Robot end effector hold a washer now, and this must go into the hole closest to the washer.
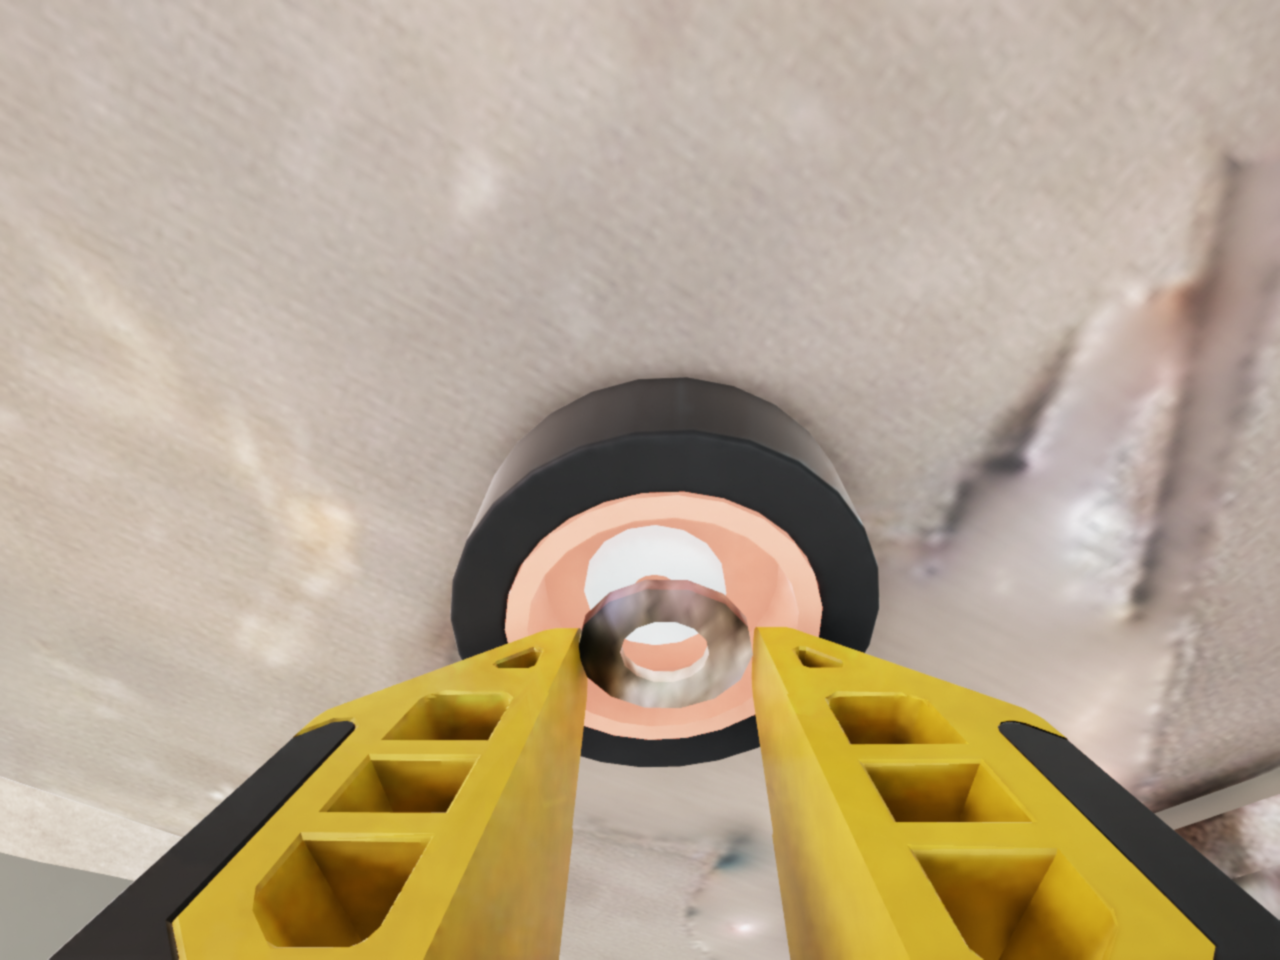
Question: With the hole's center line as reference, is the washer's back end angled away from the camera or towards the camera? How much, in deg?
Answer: Away, 1 deg

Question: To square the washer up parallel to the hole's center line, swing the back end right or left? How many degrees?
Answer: Right, 1 deg

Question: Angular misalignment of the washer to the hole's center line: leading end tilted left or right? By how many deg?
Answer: Right, 1 deg

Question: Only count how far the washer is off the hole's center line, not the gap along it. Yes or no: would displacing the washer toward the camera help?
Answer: No

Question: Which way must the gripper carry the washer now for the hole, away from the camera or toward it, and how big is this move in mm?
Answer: Away from the camera, 1.8 mm.

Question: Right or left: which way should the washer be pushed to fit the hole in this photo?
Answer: It should be pushed to the left.

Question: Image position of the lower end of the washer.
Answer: (664, 642)

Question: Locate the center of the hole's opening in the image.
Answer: (660, 634)

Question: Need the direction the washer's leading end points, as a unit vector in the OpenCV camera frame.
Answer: [0.03, -0.54, 0.84]

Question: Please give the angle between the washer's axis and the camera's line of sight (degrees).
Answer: 47 deg

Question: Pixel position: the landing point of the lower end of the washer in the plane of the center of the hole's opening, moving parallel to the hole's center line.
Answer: (664, 625)
